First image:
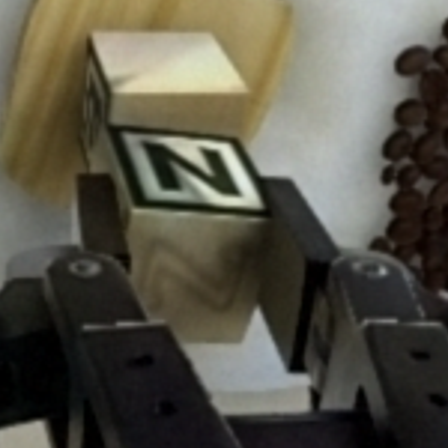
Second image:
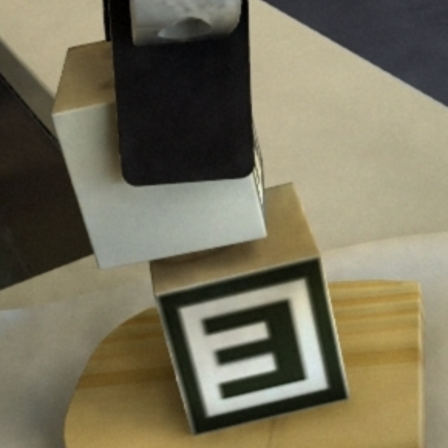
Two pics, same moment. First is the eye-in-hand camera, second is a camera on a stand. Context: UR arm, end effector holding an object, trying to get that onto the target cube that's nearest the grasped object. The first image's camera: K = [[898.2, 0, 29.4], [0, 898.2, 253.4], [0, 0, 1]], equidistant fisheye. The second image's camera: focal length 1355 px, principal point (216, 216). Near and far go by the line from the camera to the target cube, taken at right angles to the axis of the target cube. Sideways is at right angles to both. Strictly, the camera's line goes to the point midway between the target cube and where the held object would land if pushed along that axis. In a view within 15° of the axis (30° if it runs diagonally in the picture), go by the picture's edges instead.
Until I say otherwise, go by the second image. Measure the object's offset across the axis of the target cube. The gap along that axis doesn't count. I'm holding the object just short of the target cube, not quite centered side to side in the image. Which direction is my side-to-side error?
Leftward.
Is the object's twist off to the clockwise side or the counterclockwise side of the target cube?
clockwise
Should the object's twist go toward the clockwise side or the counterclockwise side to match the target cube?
counterclockwise
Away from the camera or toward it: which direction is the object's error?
Away from the camera.
